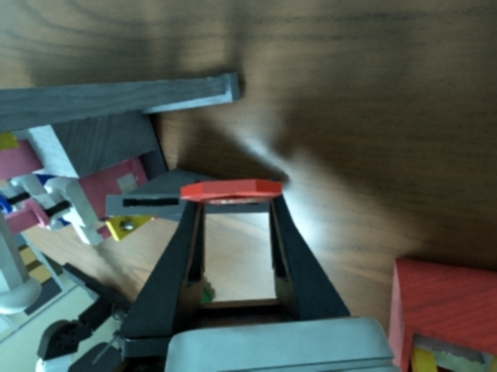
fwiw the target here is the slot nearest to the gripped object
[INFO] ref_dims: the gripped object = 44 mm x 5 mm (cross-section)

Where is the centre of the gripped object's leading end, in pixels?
(238, 200)
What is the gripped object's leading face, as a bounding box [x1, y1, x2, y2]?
[212, 195, 265, 204]
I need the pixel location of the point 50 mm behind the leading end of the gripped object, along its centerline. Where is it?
(235, 195)
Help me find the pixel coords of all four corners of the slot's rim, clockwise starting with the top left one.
(205, 197), (259, 196), (259, 204), (205, 205)
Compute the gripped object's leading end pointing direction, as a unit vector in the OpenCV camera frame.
[-0.01, 0.12, 0.99]
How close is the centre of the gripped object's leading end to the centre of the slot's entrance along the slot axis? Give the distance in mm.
Can't tell exactly from nearly end-on: about 0 to 17 mm. A look from the side would settle it.
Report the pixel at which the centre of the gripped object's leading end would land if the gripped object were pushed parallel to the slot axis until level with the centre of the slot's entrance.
(238, 200)
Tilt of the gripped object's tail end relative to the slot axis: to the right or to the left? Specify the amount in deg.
left, 2.5 deg
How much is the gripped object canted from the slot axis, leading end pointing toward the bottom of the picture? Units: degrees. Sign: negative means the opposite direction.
3.0
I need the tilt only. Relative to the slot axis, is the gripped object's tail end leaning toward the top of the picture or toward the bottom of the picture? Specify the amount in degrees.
up, 3.0 deg
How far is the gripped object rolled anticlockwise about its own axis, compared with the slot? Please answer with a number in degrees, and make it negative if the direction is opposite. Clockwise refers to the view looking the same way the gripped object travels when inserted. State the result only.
1.7
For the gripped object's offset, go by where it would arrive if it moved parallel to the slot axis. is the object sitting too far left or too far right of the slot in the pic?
too far right
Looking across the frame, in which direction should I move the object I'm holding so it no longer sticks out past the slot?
To the left.
